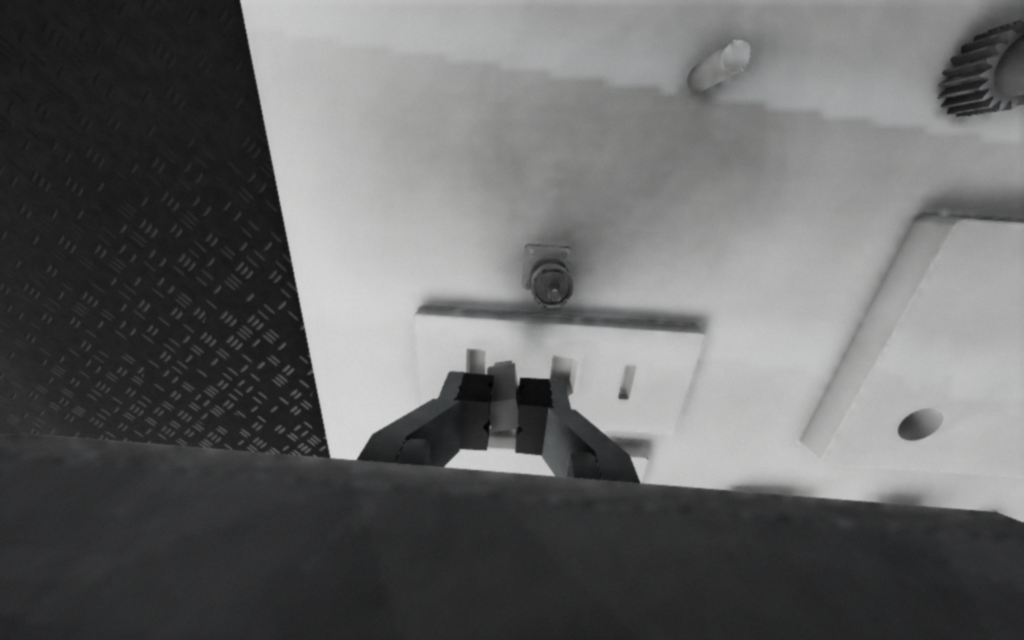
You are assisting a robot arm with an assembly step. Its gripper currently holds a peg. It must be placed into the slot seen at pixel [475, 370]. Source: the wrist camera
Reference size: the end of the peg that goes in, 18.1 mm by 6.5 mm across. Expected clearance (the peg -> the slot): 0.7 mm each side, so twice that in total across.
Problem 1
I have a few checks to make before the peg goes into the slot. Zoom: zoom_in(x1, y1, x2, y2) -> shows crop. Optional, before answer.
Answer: zoom_in(430, 310, 610, 490)
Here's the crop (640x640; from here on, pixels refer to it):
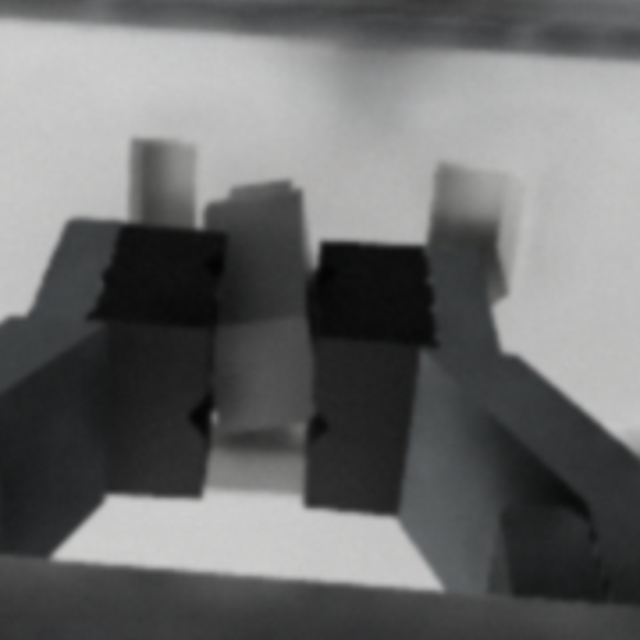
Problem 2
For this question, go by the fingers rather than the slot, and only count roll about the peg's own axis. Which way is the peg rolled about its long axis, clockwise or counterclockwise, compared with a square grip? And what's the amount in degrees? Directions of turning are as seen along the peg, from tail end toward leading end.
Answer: counterclockwise, 13 degrees
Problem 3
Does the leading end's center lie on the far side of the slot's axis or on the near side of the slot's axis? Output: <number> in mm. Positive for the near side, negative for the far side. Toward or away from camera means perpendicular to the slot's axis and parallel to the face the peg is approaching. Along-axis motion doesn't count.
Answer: +5.5
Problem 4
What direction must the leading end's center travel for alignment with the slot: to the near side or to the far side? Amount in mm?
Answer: far side, 5.5 mm
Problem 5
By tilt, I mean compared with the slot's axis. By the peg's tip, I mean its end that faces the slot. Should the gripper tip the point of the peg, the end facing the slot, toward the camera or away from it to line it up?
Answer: Toward the camera
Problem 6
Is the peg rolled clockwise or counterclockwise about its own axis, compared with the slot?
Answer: counterclockwise
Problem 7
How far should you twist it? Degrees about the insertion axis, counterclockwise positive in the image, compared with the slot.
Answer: -13
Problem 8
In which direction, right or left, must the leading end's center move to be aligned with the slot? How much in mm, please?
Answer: left, 13.2 mm
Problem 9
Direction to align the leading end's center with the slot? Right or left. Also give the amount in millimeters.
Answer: left, 13.2 mm
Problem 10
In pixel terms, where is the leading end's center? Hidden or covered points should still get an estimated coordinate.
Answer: (274, 265)
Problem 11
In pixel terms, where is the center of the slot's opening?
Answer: (162, 216)
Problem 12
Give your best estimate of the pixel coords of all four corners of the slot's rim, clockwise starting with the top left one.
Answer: (130, 137), (198, 142), (192, 291), (127, 286)
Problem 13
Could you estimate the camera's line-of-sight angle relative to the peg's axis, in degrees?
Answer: 21 degrees
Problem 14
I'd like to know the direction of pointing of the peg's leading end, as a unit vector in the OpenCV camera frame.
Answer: [0.02, -0.16, 0.99]
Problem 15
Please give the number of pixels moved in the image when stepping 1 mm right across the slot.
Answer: 8.4
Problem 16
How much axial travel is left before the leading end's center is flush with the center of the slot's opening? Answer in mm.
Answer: 14.9 mm
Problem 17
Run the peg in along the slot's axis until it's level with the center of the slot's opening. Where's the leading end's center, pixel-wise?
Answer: (278, 193)
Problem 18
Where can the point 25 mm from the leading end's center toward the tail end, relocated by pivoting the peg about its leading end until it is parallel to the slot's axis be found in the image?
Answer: (263, 429)
